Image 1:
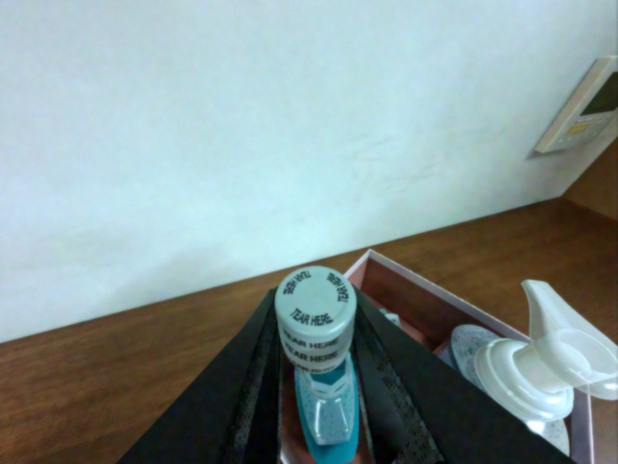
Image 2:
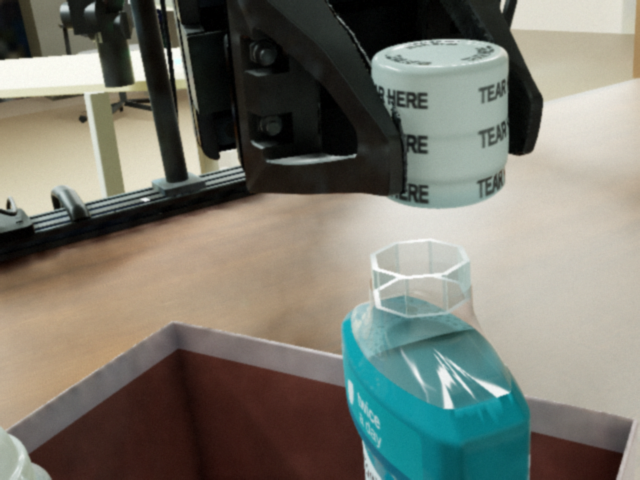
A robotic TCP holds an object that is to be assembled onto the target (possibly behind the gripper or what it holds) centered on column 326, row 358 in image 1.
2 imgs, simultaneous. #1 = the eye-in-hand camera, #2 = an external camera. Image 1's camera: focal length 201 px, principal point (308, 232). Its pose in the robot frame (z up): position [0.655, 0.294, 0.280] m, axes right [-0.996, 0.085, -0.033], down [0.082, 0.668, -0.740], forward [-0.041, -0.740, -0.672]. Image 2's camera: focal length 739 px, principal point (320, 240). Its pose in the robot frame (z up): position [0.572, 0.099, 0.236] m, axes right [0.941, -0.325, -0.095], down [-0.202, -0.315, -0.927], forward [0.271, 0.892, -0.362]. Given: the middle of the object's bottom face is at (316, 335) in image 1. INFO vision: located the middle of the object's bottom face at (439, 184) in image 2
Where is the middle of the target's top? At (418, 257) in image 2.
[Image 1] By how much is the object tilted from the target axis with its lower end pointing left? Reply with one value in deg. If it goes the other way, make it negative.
0

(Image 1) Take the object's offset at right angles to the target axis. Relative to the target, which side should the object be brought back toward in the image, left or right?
Right

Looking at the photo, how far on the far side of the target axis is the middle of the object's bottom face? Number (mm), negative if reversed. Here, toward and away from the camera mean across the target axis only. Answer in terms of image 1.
4

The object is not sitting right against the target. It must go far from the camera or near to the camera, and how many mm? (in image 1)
Near to the camera, by 4 mm.

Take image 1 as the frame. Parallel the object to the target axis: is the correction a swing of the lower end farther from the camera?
yes

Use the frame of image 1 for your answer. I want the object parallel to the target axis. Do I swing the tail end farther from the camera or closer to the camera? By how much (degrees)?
5 deg closer
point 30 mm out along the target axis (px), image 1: (327, 336)
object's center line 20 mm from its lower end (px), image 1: (315, 312)
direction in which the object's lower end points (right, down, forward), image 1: [0.03, 0.80, 0.60]
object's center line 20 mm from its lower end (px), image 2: (439, 105)
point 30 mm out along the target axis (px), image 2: (412, 145)
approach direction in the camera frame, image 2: [0.09, 0.93, 0.36]
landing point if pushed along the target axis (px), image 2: (442, 259)
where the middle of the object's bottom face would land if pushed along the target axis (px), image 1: (316, 350)
